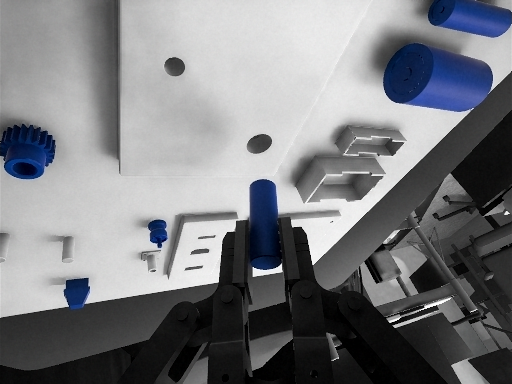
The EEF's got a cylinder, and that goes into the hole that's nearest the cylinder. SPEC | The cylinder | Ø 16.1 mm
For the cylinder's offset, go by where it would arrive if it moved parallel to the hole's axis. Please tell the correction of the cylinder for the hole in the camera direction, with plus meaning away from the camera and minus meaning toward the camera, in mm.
-5.1 mm
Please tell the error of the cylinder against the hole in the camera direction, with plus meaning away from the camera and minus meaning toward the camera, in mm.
+5.1 mm
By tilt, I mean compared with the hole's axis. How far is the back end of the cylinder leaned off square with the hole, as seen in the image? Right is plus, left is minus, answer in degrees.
-14°
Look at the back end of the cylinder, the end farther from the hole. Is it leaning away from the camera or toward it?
Toward it
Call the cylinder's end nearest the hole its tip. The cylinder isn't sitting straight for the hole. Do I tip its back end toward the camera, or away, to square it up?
Away
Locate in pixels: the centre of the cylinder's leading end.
(262, 187)
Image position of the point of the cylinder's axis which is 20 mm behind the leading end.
(263, 214)
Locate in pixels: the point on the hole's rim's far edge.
(262, 152)
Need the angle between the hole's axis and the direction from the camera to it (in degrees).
48°
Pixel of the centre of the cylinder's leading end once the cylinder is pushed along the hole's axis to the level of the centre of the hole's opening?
(249, 153)
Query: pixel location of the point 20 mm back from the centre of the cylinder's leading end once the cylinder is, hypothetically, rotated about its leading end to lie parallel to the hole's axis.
(273, 214)
